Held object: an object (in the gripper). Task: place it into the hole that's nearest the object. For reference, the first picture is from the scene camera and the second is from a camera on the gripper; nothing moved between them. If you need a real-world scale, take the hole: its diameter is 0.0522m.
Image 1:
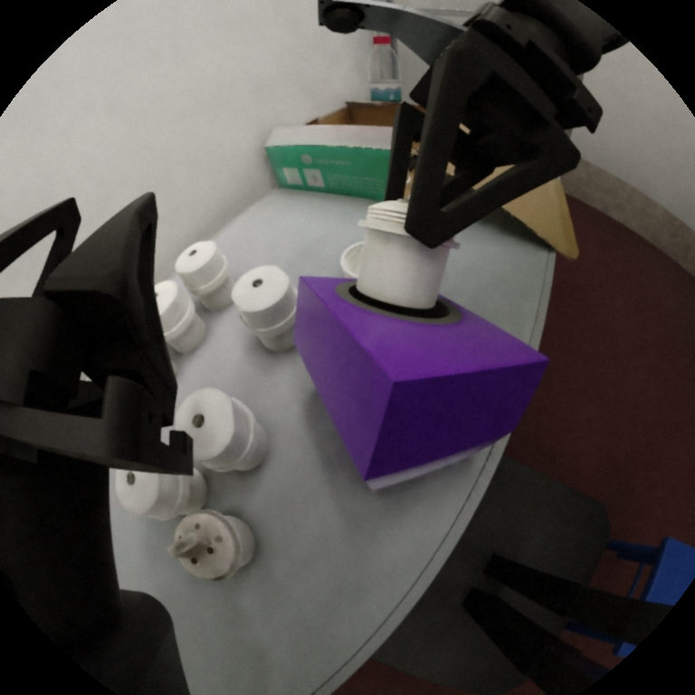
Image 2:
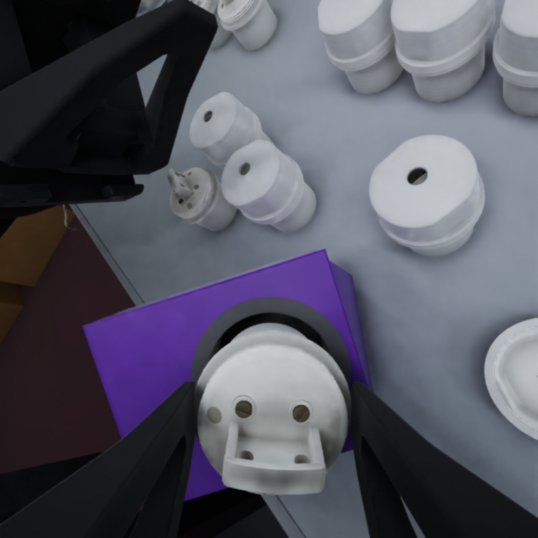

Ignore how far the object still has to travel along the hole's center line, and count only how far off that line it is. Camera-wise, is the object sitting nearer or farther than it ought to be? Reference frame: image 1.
nearer
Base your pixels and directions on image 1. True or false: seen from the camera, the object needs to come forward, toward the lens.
False
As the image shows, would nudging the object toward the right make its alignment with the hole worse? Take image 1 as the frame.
No
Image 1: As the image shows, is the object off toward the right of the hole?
No
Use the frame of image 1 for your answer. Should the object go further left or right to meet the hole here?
right
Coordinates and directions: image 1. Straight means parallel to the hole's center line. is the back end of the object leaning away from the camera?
yes
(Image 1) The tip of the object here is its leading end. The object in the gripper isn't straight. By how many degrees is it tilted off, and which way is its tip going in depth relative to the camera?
1.6°, tip toward the camera
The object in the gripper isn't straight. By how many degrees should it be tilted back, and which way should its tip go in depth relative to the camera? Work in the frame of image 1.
1.6°, tip away from the camera
